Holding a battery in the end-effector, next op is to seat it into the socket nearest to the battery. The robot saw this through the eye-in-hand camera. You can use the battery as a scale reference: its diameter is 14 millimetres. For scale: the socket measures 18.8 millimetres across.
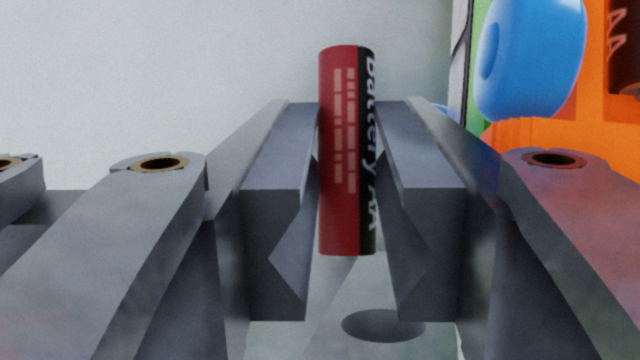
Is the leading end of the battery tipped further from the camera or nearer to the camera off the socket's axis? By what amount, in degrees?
Nearer, 12 deg
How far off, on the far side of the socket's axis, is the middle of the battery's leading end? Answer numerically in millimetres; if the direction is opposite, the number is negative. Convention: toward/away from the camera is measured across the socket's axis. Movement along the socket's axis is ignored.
+6.6
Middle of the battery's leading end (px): (347, 259)
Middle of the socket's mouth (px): (383, 324)
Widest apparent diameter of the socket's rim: 85 px
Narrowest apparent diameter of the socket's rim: 34 px
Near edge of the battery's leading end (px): (346, 261)
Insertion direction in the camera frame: [0.03, 0.99, 0.11]
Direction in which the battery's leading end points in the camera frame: [0.00, 1.00, -0.09]
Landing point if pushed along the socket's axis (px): (348, 313)
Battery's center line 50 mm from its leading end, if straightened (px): (343, 43)
